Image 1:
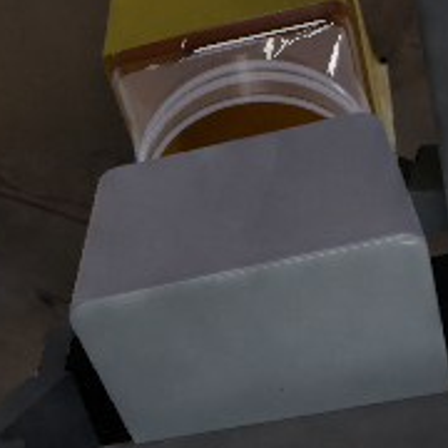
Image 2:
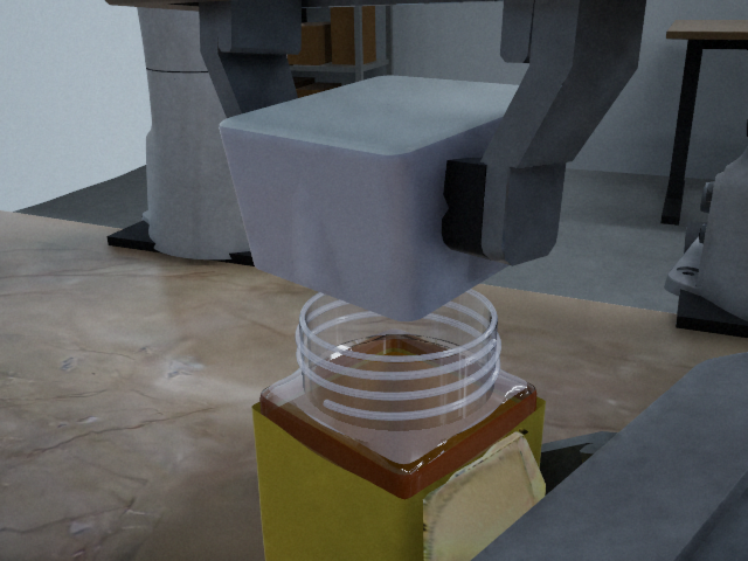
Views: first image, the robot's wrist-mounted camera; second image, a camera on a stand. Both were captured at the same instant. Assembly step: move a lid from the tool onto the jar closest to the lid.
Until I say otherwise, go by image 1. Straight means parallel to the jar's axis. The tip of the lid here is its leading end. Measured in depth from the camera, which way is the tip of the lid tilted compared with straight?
Toward the camera
